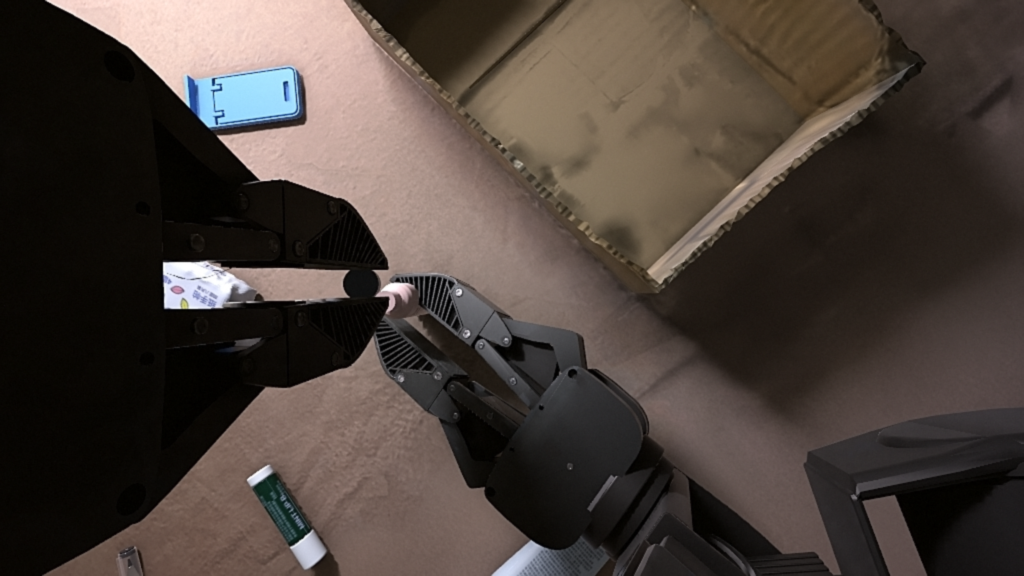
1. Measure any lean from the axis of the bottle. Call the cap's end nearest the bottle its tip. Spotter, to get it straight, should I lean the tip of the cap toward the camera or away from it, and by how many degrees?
Toward the camera, 17°
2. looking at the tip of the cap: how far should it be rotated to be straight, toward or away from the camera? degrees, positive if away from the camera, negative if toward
-17°
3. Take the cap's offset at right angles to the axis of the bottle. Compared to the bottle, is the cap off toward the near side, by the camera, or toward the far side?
Toward the far side, 1.5 mm.
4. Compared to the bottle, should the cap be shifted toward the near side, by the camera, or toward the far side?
Toward the near side, 1.5 mm.
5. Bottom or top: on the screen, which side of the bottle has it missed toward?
top
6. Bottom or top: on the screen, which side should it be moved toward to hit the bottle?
bottom
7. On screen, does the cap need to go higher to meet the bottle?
No
